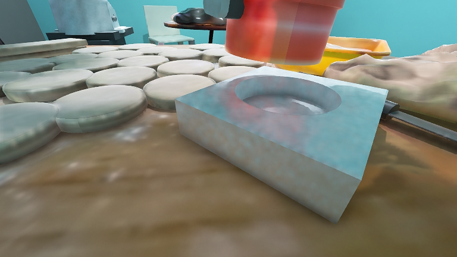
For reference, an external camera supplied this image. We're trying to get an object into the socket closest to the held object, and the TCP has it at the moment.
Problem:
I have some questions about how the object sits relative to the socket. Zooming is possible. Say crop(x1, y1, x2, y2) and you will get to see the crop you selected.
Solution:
crop(160, 0, 400, 240)
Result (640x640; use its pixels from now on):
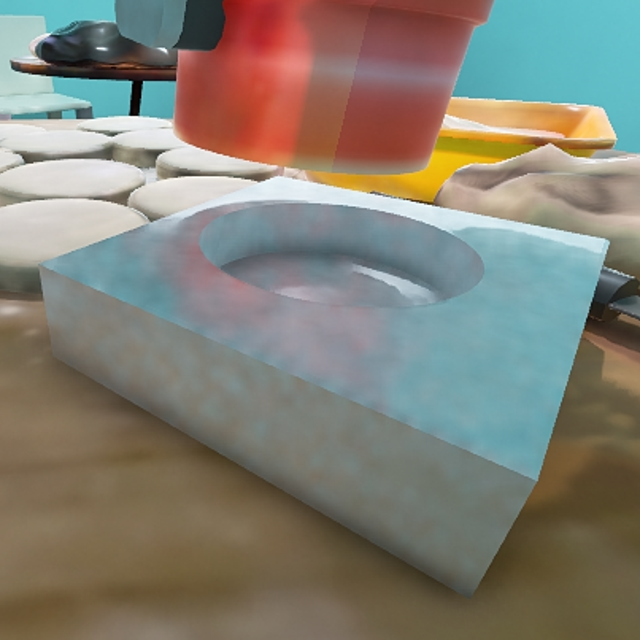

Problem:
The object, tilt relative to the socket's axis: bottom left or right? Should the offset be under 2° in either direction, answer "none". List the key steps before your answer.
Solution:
Bottom at [296, 143]
30 mm back along its center line: [323, 6]
If it were straight, that would be at [313, 5]
The difference has a component of 10.1 px right
At about 4.44 px/mm, that's 10.1 / 4.44 = 2.3 mm
Its tail end leans asin(2.3 / 30) = 4° that way, so its bottom points left
So: Left

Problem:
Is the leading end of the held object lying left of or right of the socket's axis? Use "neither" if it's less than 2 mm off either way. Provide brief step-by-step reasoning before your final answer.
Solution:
Bottom at [296, 143], socket at [333, 243]
Gap along the axis ≈ 21.2 mm
Pushed straight in, it lands at [286, 221]
Its miss has a component of 49.3 px left
Scale that way ≈ 3.76 px/mm
Offset = 49.3 / 3.76 = 13.1 mm
So: Left

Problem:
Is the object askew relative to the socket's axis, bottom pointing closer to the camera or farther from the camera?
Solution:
Closer

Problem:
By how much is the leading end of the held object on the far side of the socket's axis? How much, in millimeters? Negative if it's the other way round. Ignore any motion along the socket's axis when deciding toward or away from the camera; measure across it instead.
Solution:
13.6

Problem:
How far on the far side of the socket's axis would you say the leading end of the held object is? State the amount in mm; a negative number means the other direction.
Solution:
13.6
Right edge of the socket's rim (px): [481, 257]
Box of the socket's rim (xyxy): [198, 202, 484, 307]
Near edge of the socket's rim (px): [331, 304]
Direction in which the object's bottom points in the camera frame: [-0.09, 0.85, 0.53]
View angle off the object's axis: 81°
